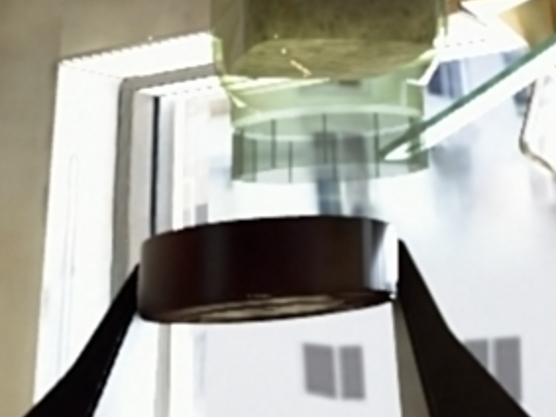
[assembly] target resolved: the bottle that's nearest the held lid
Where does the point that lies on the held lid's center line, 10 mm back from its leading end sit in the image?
[271, 298]
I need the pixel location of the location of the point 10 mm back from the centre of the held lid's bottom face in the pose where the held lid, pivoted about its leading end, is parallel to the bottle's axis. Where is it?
[271, 298]
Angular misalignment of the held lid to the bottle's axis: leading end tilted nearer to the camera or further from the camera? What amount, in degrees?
Further, 6.9 degrees
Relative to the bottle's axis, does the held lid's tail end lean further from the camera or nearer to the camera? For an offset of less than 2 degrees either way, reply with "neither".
Nearer
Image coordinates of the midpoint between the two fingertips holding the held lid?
[279, 278]
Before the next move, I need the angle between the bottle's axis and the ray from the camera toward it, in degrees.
84.8 degrees
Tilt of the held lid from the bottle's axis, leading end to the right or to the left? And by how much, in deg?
Left, 0.7 degrees
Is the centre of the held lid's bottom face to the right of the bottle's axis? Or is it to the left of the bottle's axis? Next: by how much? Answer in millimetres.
Left, 11 mm
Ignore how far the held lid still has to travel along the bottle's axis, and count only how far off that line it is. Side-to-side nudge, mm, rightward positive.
11 mm
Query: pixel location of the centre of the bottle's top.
[330, 174]
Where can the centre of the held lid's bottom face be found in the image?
[270, 237]
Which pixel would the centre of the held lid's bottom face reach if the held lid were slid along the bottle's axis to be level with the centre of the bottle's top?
[270, 171]
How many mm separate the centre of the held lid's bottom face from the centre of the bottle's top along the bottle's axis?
12 mm
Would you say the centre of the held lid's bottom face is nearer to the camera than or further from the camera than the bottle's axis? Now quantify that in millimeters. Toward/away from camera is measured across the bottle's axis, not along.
Unclear from this view: probably between 17 mm nearer and 0 mm. I'd look again from closer, or from another side.
